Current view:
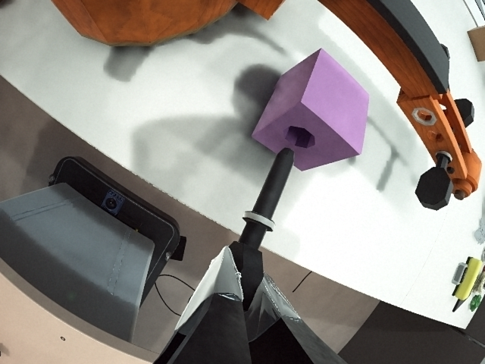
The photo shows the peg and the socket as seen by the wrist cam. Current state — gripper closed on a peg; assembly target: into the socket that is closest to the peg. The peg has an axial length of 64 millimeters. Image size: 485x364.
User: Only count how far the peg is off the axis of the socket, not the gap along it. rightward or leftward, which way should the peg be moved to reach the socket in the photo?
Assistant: rightward
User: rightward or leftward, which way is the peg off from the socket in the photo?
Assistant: leftward
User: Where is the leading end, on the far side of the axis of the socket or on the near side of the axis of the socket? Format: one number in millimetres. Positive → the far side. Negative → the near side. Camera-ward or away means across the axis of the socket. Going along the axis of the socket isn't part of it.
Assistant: 6.0
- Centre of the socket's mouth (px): x=299, y=137
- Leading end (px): x=288, y=150
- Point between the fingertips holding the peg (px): x=228, y=265
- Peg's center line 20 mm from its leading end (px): x=270, y=195
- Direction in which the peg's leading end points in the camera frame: [0.41, -0.86, 0.31]
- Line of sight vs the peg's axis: 60°
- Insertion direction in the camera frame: [0.41, -0.86, 0.30]
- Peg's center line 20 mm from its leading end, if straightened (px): x=270, y=195
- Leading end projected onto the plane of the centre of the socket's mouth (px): x=291, y=143
